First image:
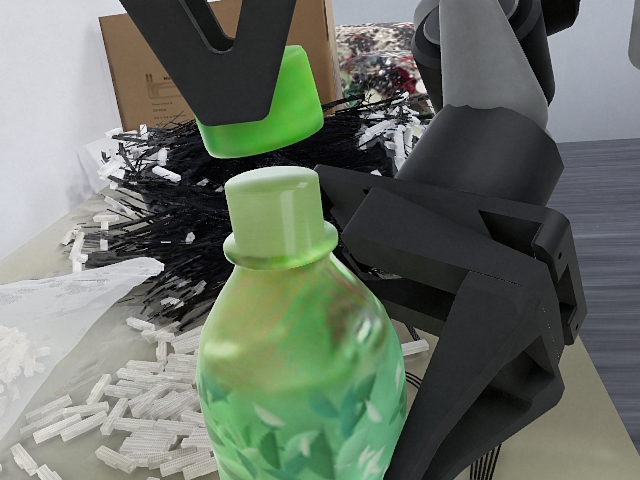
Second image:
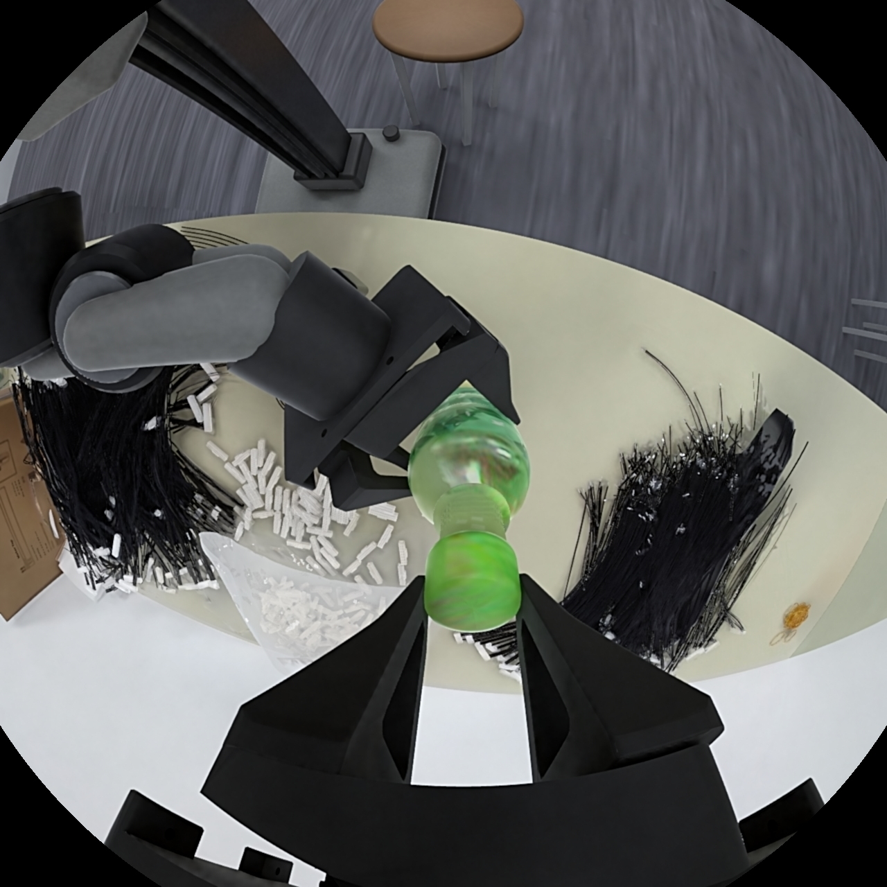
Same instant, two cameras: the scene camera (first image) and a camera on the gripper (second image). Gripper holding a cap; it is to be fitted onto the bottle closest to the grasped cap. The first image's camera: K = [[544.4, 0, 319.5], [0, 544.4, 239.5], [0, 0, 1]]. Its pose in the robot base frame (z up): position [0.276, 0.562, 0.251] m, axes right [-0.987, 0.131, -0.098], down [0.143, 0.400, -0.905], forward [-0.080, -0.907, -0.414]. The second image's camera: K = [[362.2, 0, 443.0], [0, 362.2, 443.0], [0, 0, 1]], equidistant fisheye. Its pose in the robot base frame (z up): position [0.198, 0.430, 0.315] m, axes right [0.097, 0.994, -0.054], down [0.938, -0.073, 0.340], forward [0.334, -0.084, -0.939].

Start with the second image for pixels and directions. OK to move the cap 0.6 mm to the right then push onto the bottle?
Not yet. Swing the cap's rear end 8° toward the viewer, pivoting on its leading end. Then make that move, and push it straight on.
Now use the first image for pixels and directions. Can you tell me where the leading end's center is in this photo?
[266, 136]
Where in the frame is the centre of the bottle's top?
[271, 180]
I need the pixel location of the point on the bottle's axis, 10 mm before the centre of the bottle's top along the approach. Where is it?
[265, 141]
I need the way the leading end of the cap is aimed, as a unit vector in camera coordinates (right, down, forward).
[0.23, 0.88, 0.42]
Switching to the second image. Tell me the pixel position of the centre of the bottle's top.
[472, 543]
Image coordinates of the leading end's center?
[471, 562]
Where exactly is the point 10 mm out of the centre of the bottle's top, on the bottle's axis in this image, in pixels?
[473, 561]
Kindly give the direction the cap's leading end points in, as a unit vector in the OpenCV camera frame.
[0.04, -0.46, 0.89]
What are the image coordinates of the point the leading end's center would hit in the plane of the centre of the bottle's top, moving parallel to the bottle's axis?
[471, 543]
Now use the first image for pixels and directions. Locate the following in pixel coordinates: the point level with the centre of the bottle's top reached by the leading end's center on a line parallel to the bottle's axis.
[272, 179]
